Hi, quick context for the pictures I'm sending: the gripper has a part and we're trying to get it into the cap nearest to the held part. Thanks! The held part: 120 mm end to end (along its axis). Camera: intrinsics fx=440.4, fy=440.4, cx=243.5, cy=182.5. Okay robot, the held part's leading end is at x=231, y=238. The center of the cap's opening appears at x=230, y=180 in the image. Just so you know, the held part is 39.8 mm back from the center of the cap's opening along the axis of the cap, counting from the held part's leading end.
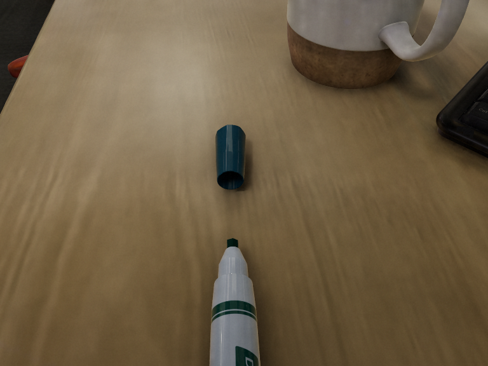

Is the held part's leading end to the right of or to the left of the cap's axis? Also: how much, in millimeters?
right, 0.4 mm

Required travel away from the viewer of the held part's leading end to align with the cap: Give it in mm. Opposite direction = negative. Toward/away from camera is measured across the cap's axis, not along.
+3.1

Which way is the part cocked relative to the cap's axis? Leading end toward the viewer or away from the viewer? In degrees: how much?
away, 3°

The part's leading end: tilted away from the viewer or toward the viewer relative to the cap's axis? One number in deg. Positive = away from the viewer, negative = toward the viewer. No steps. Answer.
+3

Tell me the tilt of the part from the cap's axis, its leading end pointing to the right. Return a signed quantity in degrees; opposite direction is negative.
-1

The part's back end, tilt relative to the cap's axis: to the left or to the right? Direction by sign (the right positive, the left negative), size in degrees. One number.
+1

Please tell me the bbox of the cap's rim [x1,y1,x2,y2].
[217, 171, 243, 189]

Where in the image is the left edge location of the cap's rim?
x=217, y=180

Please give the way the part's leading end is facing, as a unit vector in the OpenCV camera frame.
[-0.03, -0.68, 0.73]

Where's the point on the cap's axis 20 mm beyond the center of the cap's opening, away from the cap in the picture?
x=230, y=209

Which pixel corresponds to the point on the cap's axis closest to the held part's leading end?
x=230, y=242

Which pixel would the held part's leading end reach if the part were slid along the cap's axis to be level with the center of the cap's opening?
x=231, y=176

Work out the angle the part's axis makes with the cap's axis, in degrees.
3°
